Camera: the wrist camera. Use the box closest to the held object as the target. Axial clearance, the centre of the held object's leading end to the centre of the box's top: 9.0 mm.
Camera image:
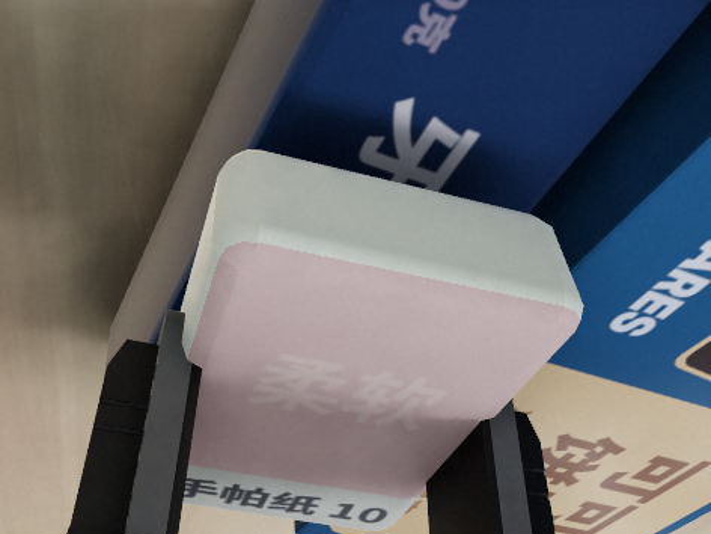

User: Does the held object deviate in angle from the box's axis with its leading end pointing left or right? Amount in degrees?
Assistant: right, 1.3°

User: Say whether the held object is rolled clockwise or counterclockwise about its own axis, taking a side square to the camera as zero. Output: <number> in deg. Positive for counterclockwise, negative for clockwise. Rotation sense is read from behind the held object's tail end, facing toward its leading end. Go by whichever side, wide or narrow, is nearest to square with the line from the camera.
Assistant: -19.6

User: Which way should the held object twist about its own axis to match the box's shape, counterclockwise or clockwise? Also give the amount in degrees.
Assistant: clockwise, 4.8°

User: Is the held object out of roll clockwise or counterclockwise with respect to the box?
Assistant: counterclockwise
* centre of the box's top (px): [320, 287]
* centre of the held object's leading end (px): [324, 323]
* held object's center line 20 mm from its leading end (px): [325, 414]
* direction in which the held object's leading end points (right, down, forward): [-0.01, -0.73, 0.68]
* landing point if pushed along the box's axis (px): [322, 287]
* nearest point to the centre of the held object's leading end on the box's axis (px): [321, 323]
